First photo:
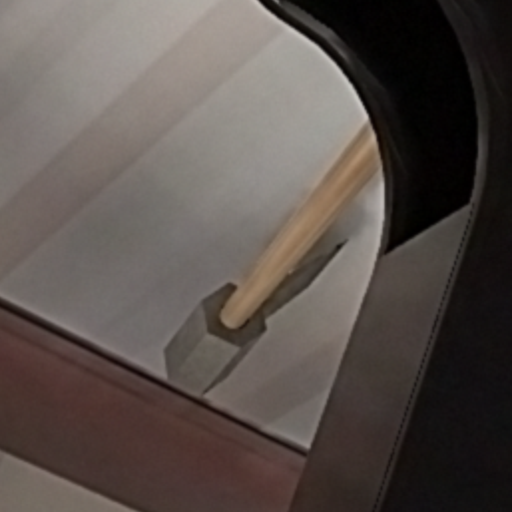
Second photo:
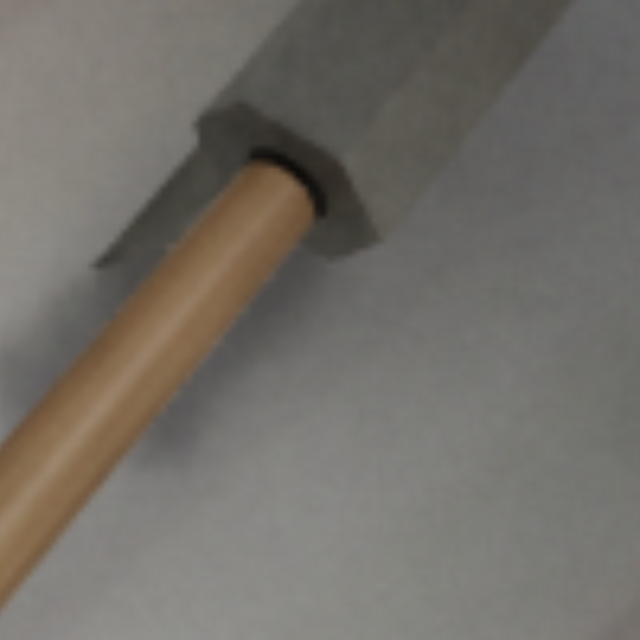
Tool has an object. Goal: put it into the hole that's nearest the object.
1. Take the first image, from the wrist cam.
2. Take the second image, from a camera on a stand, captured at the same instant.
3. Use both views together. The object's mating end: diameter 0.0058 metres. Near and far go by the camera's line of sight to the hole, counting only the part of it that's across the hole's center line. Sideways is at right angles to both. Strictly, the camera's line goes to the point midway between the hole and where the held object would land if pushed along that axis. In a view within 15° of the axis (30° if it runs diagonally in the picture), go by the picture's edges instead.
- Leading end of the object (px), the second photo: (282, 191)
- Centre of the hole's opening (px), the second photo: (287, 184)
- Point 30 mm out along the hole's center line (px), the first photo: (287, 248)

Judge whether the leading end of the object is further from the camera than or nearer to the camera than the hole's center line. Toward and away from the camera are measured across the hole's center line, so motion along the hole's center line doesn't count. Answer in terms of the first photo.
Nearer

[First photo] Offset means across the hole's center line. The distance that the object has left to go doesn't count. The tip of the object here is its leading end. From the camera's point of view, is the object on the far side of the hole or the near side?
The near side
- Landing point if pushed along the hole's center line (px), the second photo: (294, 176)
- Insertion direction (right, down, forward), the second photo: [0.52, -0.70, 0.48]
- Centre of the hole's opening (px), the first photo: (234, 314)

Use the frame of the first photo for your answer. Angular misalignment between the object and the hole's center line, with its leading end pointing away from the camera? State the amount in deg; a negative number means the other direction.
4

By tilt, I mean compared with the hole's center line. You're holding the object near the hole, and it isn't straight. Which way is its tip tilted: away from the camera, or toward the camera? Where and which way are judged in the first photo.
away
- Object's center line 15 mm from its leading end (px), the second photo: (144, 355)
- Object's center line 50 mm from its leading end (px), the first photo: (317, 213)
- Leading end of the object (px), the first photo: (232, 316)
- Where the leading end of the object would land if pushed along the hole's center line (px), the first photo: (230, 319)

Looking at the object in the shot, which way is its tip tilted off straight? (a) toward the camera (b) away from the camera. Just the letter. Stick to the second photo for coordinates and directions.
b

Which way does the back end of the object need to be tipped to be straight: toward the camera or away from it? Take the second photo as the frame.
The back end needs to be tipped away from the camera.
